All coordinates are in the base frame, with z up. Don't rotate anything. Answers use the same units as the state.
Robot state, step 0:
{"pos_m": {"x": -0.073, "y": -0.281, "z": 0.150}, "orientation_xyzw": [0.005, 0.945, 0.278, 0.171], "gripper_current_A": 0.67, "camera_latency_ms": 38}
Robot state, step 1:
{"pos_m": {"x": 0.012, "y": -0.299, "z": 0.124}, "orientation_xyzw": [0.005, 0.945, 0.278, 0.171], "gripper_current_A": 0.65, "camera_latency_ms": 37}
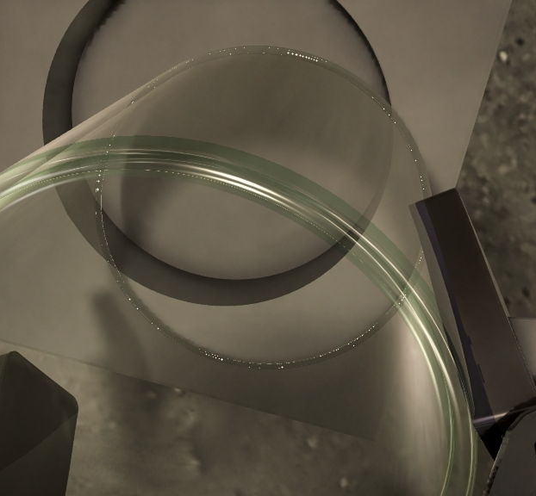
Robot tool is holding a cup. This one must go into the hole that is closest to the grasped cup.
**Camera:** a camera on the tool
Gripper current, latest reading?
0.65 A
